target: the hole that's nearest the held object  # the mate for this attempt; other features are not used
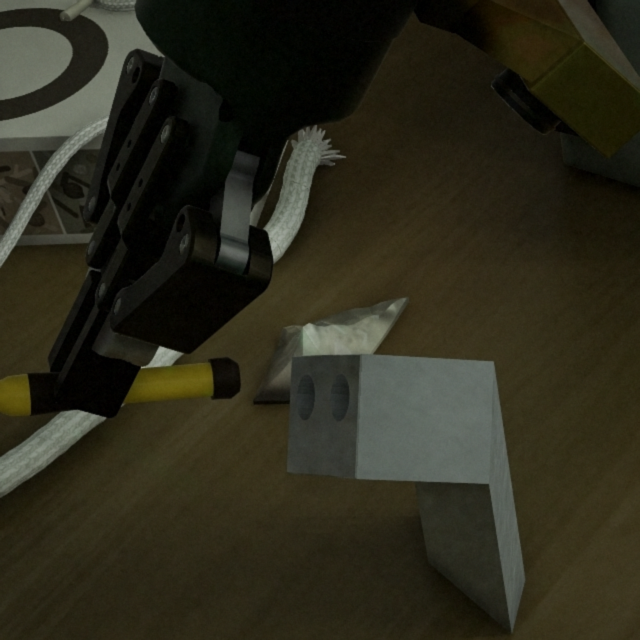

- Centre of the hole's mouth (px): (305, 397)
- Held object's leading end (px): (238, 377)
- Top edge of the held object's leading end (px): (236, 358)
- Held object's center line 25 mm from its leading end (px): (162, 383)
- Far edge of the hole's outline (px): (296, 396)
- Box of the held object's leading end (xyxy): [234, 359, 241, 394]
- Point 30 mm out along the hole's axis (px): (221, 393)
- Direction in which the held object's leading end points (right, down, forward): [0.98, -0.08, 0.19]
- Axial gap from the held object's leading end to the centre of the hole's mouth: 23 mm
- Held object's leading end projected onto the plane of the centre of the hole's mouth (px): (301, 380)
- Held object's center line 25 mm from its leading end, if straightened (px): (166, 373)

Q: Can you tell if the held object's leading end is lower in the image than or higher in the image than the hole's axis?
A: Higher

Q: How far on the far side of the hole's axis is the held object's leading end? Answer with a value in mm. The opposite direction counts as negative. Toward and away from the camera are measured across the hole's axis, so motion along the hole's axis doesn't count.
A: 4

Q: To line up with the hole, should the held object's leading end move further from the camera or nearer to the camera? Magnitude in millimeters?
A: 4 mm nearer

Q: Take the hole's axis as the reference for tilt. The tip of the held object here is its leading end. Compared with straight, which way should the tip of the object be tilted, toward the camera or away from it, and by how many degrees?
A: Away from the camera, 13°

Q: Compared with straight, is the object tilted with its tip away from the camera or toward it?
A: It's tilted with its tip toward the camera.

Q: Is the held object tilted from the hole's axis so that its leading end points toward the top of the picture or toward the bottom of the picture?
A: Up

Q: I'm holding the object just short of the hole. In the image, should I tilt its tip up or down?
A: Down
